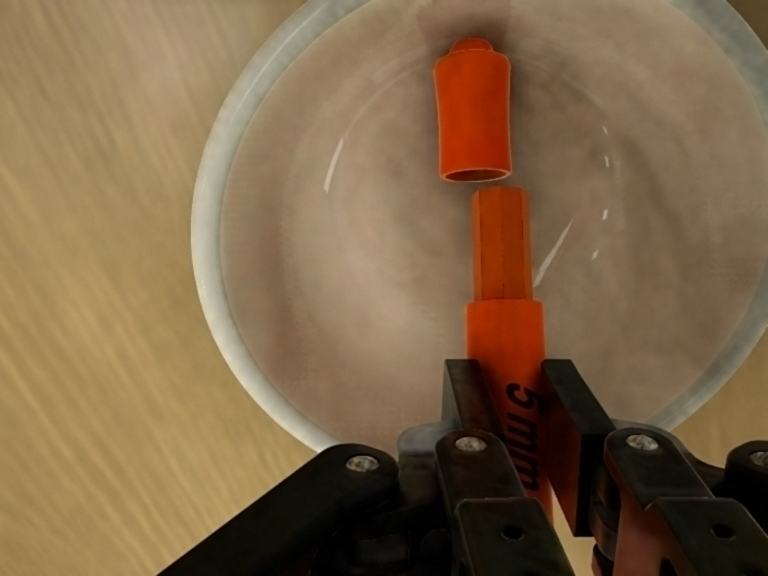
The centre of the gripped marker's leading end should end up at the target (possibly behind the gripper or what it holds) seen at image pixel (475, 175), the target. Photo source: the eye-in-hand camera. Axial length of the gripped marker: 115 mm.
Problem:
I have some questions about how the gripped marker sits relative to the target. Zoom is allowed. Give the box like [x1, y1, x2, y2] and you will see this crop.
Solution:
[390, 140, 630, 380]
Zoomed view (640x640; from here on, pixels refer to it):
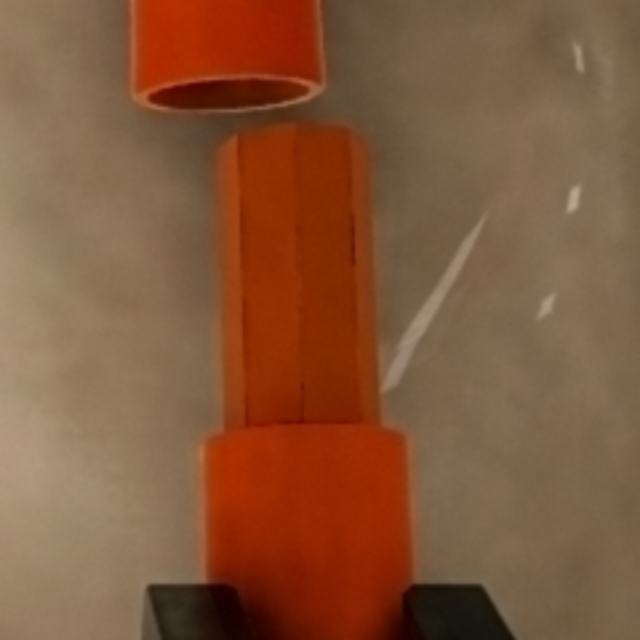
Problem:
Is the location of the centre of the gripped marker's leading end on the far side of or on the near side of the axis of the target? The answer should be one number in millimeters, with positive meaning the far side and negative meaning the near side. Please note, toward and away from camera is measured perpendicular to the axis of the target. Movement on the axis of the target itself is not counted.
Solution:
-3.1
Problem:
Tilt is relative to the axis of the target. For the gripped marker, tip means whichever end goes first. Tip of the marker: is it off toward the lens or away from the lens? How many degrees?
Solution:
Away from the lens, 10.0°
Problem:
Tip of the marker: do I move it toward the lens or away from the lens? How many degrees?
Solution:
Toward the lens, 10.0°
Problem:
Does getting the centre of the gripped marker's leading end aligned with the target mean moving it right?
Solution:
no
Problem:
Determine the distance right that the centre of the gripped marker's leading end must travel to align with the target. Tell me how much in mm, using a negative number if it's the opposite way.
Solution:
-5.6
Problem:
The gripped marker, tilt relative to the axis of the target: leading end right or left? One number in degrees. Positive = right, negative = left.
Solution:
0.2
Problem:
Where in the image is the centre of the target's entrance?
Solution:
[228, 94]
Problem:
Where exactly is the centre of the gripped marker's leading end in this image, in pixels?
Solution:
[292, 147]
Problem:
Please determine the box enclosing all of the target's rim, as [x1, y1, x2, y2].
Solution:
[147, 78, 309, 110]
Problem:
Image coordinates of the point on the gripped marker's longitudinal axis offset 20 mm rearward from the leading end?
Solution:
[300, 364]
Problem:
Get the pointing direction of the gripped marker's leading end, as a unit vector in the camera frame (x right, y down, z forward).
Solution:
[0.00, -0.98, 0.22]
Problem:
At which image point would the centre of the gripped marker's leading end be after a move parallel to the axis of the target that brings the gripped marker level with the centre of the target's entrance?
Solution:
[290, 84]
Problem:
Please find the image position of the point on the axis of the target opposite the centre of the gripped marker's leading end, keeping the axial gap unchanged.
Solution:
[230, 156]
